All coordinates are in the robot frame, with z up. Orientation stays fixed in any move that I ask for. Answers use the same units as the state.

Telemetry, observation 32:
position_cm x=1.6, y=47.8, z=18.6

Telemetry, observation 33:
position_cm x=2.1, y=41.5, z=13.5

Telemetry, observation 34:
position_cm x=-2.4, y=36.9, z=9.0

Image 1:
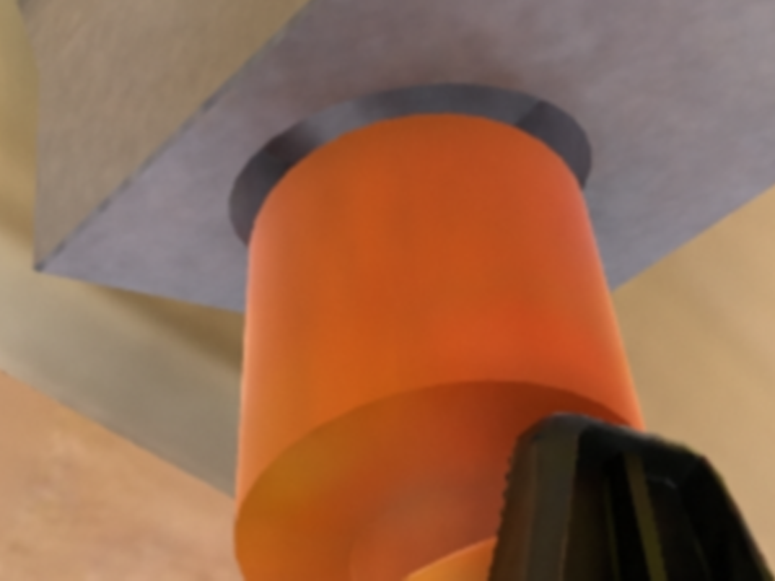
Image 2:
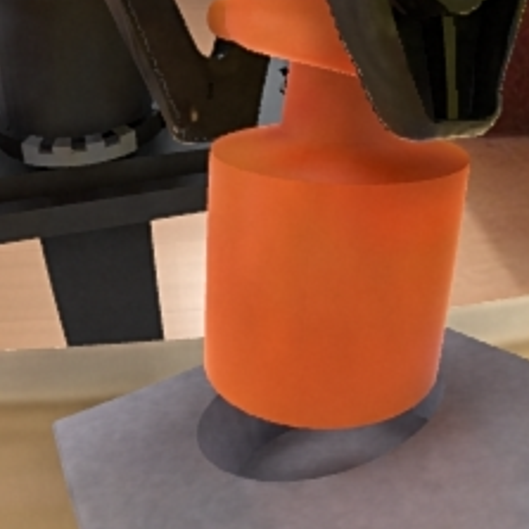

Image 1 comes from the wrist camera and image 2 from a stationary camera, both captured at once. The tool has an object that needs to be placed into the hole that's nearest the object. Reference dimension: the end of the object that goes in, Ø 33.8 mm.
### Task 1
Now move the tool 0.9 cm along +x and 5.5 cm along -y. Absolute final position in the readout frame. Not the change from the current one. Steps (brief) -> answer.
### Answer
Now at x=-2.4, y=36.9, z=9.0
Move by x=0.9, y=-5.5, z=0.0
x: -2.4 + 0.9 = -1.5
y: 36.9 - 5.5 = 31.4
z: 9.0 + 0.0 = 9.0
Answer: x=-1.5, y=31.4, z=9.0

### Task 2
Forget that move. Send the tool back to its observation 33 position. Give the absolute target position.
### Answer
x=2.1, y=41.5, z=13.5
